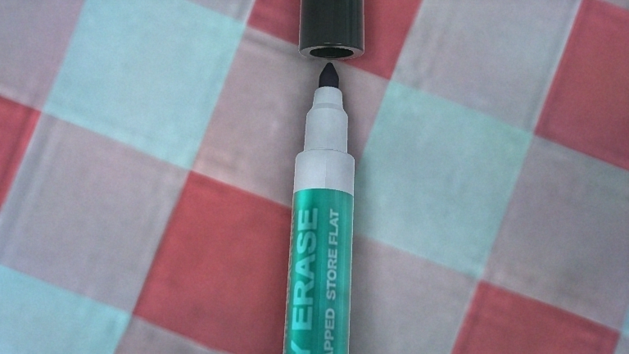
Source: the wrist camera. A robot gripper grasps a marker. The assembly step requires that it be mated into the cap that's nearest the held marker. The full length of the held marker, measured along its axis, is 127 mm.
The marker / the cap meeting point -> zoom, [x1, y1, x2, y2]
[280, 30, 410, 160]
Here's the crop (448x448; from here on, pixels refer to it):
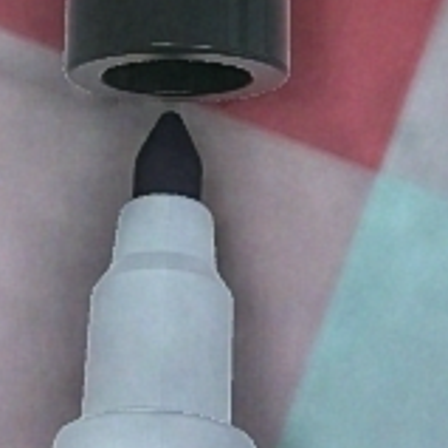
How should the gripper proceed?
Swing the marker's tail end 15.8° away from the camera, pivoting on its leading end. Move the marker 7 mm toward the camera. Then guide it straight in.
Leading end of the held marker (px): (170,114)
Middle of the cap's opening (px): (176,78)
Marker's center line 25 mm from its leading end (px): (156,426)
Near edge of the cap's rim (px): (177,60)
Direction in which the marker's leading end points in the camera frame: [0.05, -0.95, 0.30]
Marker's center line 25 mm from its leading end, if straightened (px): (165,444)
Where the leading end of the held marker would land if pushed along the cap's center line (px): (171,99)
